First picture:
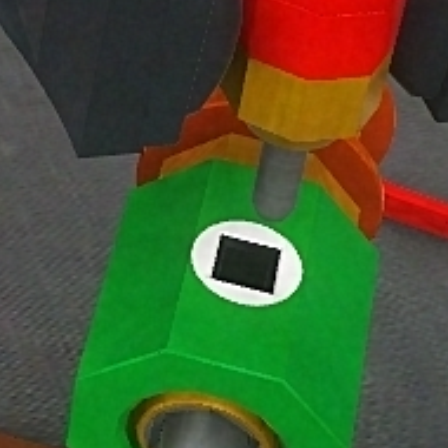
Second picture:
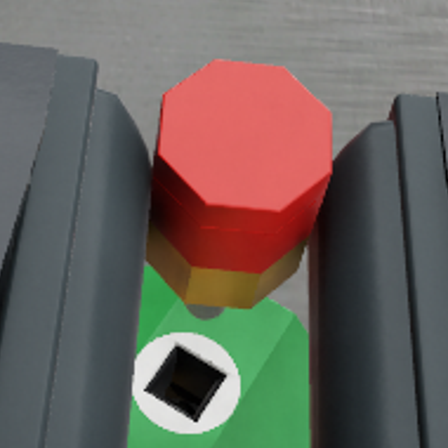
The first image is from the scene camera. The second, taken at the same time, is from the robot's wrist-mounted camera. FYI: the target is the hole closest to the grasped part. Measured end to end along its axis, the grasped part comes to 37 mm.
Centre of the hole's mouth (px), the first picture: (246, 262)
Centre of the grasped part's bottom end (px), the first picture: (270, 213)
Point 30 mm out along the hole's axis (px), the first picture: (297, 80)
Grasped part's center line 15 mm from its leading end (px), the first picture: (293, 108)
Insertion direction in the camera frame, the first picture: [-0.05, 0.74, 0.67]
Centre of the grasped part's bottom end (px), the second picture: (203, 306)
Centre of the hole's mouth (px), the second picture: (186, 381)
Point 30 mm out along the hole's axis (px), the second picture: (222, 234)
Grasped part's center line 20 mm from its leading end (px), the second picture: (224, 221)
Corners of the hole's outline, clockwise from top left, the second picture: (177, 346), (224, 375), (195, 418), (147, 388)
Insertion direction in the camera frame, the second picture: [-0.14, 0.72, 0.68]
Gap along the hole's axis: 12 mm
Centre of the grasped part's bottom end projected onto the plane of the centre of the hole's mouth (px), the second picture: (190, 360)
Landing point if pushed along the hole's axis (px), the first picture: (251, 281)

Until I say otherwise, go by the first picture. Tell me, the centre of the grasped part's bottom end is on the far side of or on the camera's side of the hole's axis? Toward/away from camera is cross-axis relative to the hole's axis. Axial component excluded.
Camera's side

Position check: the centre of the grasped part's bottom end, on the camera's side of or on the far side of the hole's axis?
Camera's side

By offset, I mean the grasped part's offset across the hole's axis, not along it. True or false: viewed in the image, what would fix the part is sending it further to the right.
False

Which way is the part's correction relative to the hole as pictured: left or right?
Left

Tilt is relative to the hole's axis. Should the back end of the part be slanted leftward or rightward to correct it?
It should be slanted rightward.

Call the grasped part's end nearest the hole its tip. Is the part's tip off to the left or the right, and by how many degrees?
The right, 3°

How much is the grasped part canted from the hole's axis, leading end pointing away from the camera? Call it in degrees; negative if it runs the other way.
-7

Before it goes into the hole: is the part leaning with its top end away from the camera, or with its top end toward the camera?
away

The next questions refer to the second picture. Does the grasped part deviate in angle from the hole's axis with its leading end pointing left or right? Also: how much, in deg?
0 degrees

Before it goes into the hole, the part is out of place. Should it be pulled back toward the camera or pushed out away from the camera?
Pulled back

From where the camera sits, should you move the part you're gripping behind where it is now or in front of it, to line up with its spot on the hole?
In front

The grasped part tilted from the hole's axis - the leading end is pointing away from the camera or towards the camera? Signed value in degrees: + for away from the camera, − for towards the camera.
7

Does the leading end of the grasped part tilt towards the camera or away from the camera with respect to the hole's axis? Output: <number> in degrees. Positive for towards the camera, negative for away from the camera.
-7
